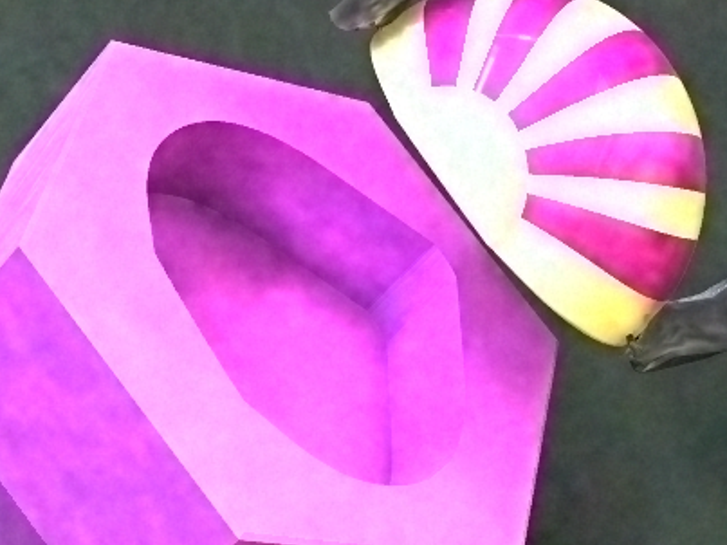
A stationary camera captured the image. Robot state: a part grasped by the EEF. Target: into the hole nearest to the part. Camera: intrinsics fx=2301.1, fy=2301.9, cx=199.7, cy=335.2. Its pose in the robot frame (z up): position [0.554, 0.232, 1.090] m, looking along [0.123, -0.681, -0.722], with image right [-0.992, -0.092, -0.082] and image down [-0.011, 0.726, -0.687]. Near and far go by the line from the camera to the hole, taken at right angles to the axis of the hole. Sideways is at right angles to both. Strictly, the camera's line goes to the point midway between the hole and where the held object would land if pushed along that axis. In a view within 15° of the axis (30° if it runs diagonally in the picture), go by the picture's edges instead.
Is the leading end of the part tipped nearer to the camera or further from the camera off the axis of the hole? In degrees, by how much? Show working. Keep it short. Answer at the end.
If it were straight, the part would be seen about 57° from end-on
It's seen about 74° from end-on
Its rear end leans 74 - 57 = 17° further from the camera, so its leading end points nearer to the camera
=> Nearer, 17 deg
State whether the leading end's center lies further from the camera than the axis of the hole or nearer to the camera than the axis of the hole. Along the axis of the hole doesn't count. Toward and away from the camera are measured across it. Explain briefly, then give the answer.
Leading end at x=497, y=192, hole at x=313, y=295
Gap along the axis ≈ 22.1 mm
Pushed straight in, it lands at x=405, y=280
Its miss has a component of 76.9 px further from the camera
Scale that way ≈ 4.18 px/mm
Offset = 76.9 / 4.18 = 18.4 mm
=> Further
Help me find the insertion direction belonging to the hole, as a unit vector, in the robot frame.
[0.60, 0.00, -0.80]
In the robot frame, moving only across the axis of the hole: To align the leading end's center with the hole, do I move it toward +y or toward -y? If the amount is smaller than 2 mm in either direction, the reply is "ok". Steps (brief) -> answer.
Move toward the bottom of the picture ≈ -7.7 mm, along [-0.70, 0.48, -0.53]
Move further from the camera ≈ -18.4 mm, along [-0.38, -0.88, -0.29]
y: -7.7 × 0.48 + -18.4 × -0.88 = 12.5 mm
=> +y
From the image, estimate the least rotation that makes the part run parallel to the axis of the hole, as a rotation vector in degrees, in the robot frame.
[-10, 11, -8]
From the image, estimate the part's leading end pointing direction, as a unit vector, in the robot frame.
[0.72, 0.22, -0.66]
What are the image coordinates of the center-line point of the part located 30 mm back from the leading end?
x=660, y=52
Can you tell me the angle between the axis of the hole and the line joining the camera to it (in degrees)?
52 deg
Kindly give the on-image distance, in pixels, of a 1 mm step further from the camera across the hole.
4.4
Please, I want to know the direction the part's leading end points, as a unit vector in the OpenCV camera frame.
[-0.68, 0.61, 0.41]
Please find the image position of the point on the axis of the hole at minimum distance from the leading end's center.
x=405, y=204
